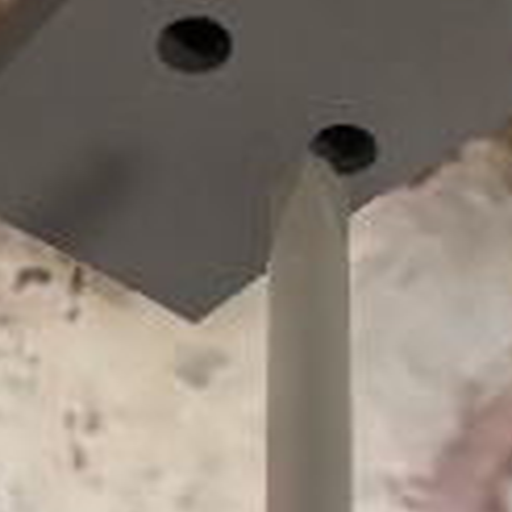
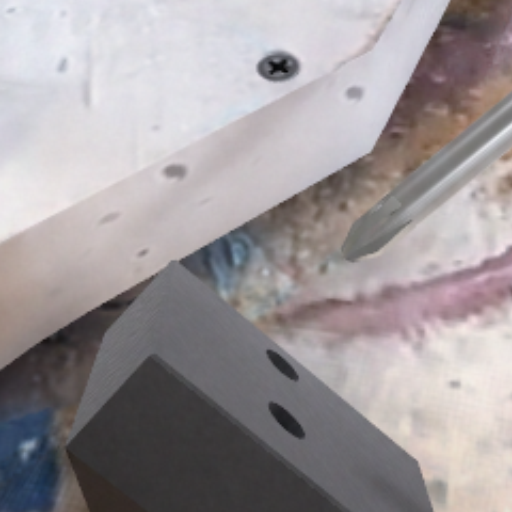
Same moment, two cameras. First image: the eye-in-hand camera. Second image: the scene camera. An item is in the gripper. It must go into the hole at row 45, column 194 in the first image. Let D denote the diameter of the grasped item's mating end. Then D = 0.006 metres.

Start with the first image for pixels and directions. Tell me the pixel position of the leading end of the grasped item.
(309, 158)
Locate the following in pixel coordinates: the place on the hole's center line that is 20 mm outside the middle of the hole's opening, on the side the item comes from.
(181, 167)
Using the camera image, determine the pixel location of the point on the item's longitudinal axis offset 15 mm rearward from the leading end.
(309, 310)
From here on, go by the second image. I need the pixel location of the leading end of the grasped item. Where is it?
(345, 257)
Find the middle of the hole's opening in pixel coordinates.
(286, 420)
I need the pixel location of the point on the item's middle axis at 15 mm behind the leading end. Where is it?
(430, 186)
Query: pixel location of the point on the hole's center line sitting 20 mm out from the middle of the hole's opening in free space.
(389, 310)
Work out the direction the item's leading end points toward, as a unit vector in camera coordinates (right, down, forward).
[-0.77, 0.62, -0.12]
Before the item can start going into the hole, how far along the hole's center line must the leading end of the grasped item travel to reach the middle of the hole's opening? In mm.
20.4 mm
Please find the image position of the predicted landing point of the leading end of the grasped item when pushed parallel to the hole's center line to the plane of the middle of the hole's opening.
(243, 366)
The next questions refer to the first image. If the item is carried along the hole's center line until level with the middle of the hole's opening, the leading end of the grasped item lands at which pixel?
(307, 35)
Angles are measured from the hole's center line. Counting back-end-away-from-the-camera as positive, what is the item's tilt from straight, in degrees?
15 degrees
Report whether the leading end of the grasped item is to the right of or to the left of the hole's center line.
Right
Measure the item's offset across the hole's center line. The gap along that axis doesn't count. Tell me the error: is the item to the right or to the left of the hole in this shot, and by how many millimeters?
To the right, 9.7 millimeters
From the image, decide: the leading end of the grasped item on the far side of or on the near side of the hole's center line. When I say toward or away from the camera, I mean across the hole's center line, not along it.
Near side
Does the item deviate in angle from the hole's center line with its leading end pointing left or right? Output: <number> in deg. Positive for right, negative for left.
0
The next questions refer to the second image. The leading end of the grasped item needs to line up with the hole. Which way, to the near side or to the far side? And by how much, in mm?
3.8 mm to the near side
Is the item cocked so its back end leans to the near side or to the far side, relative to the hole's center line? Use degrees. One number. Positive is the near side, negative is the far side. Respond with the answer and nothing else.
-13
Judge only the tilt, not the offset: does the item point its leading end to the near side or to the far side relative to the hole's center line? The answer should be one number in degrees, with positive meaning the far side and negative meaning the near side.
-13
